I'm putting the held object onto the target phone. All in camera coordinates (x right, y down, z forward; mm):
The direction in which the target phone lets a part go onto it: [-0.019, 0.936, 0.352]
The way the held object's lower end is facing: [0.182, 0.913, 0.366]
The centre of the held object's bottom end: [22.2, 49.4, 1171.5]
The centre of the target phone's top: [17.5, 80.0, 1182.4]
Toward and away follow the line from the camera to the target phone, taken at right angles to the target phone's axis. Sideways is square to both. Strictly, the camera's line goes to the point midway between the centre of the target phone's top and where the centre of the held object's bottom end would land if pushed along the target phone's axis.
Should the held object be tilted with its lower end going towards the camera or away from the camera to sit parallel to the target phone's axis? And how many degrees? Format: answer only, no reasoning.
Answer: towards, 2 degrees
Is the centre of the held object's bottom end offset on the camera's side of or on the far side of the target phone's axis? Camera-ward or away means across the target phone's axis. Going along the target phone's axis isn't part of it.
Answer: far side
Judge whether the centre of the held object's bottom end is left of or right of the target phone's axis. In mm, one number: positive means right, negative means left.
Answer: 4.1
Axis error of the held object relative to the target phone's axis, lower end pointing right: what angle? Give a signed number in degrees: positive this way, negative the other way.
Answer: 12
